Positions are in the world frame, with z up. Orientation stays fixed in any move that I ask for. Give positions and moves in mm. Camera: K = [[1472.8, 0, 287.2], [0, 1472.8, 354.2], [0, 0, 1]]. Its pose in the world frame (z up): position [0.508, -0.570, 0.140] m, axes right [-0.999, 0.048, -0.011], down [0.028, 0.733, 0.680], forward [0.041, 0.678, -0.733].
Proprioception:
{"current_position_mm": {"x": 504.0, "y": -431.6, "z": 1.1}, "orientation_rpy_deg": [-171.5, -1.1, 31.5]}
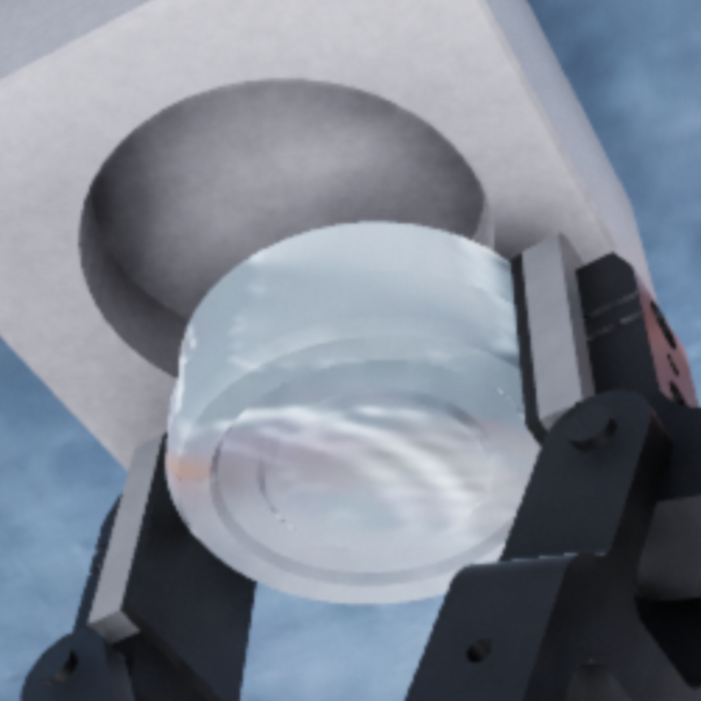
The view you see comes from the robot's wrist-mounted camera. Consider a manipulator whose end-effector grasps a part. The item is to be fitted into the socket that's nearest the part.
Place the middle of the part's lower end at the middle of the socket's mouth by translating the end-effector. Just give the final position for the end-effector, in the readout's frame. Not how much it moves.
{"x": 514.3, "y": -448.5, "z": -1.1}
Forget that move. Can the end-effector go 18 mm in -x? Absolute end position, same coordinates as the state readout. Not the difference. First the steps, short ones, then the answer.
Now at {"x": 504.0, "y": -431.6, "z": 1.1}
Move by {"x": -18.0, "y": 0.0, "z": 0.0}
x: 504.0 - 18.0 = 486.0
y: -431.6 + 0.0 = -431.6
z: 1.1 + 0.0 = 1.1
Answer: {"x": 486.0, "y": -431.6, "z": 1.1}
